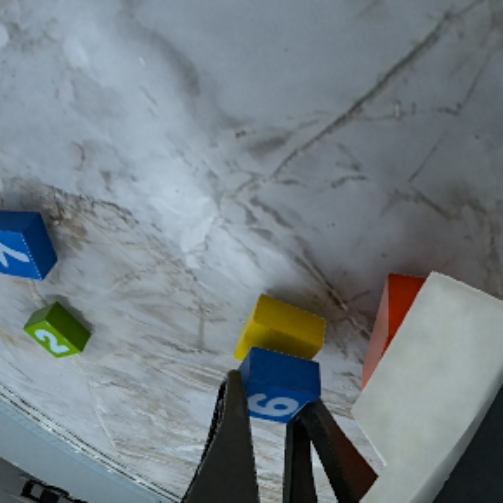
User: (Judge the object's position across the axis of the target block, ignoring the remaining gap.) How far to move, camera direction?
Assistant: 3.1 mm toward the camera.

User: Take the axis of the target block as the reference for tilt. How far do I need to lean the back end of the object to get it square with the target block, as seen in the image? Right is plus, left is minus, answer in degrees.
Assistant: -10°

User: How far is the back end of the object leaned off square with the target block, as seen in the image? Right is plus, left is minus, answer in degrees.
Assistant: 10°
